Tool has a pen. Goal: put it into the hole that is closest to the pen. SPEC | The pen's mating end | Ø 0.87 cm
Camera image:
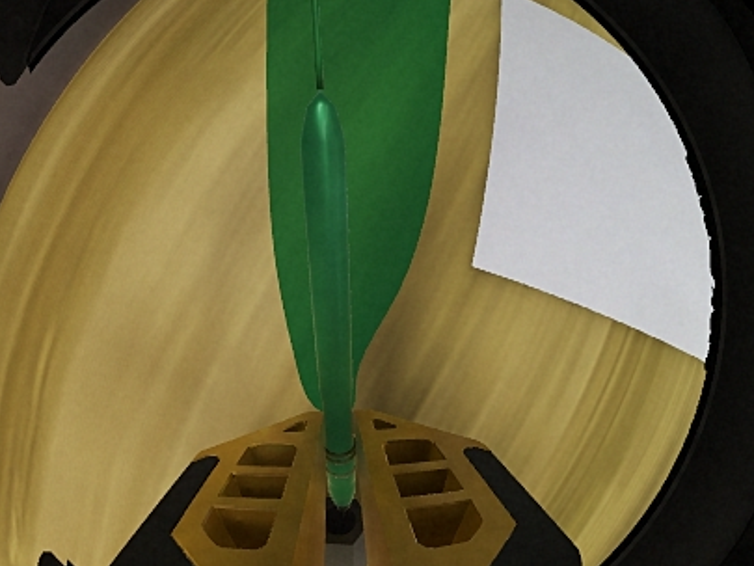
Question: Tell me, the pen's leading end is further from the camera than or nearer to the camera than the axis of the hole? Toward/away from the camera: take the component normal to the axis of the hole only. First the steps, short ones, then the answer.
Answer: Leading end at (343, 510), hole at (339, 520)
Gap along the axis ≈ 1.3 mm
Pushed straight in, it lands at (343, 512)
Its miss has a component of 7.9 px further from the camera
Scale that way ≈ 2.36 px/mm
Offset = 7.9 / 2.36 = 3.3 mm
Final answer: Further
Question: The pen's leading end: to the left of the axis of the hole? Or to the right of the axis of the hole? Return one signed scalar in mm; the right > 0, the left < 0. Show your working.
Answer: Leading end at (343, 510), hole at (339, 520)
Gap along the axis ≈ 1.3 mm
Pushed straight in, it lands at (343, 512)
Its miss has a component of 5.1 px to the right
Scale that way ≈ 2.77 px/mm
Offset = 5.1 / 2.77 = 1.8 mm
Final answer: 1.8
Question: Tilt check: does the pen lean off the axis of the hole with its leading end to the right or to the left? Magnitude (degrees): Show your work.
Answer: Leading end at (343, 510)
50 mm back along its center line: (337, 420)
If it were straight, that would be at (338, 419)
The difference has a component of 0.4 px to the left
At about 3.87 px/mm, that's 0.4 / 3.87 = 0.1 mm
Its tail end leans asin(0.1 / 50) = 0° that way
Final answer: 0°
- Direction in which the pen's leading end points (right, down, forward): [0.04, 0.83, 0.56]
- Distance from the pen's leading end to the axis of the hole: 3.8 mm
